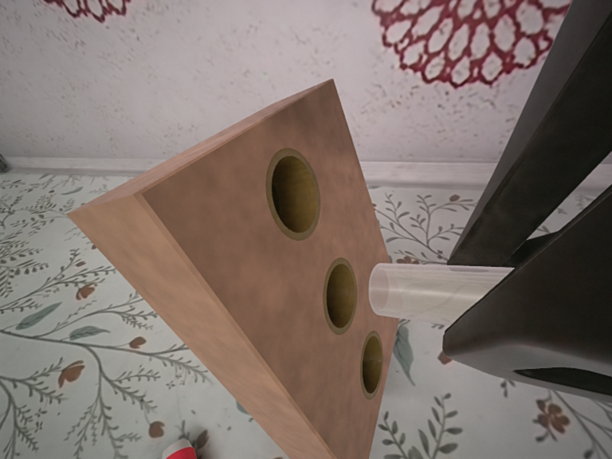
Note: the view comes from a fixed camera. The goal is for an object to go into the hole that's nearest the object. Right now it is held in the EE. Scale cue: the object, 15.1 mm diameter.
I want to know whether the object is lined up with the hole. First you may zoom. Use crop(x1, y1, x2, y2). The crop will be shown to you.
crop(250, 140, 530, 420)
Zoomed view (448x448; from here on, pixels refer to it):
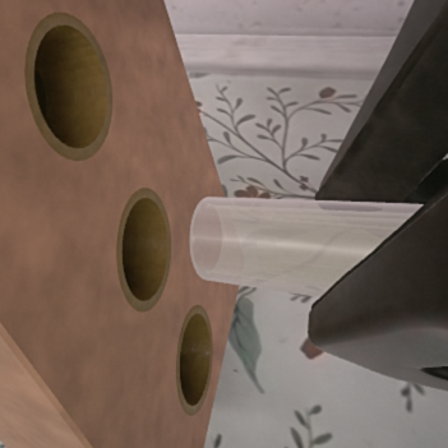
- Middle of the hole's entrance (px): (146, 248)
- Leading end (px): (207, 237)
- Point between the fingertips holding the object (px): (356, 267)
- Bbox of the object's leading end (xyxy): [189, 196, 224, 279]
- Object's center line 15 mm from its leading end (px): (293, 245)
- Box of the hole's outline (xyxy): [122, 198, 167, 301]
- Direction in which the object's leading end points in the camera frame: [-0.77, 0.05, 0.63]
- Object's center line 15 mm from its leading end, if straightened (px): (295, 241)
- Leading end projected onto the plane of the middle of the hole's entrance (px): (165, 235)
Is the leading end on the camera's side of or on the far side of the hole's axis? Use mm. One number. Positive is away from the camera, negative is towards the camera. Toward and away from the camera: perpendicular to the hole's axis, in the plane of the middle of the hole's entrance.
7.8
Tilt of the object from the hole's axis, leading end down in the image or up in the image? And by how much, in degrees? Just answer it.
2 deg up
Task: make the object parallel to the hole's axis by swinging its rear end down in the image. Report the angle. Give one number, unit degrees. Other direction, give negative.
-2
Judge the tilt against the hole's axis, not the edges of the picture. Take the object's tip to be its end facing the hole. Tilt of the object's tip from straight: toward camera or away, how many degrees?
Away, 6°
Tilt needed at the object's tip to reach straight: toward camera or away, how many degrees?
Toward, 6°
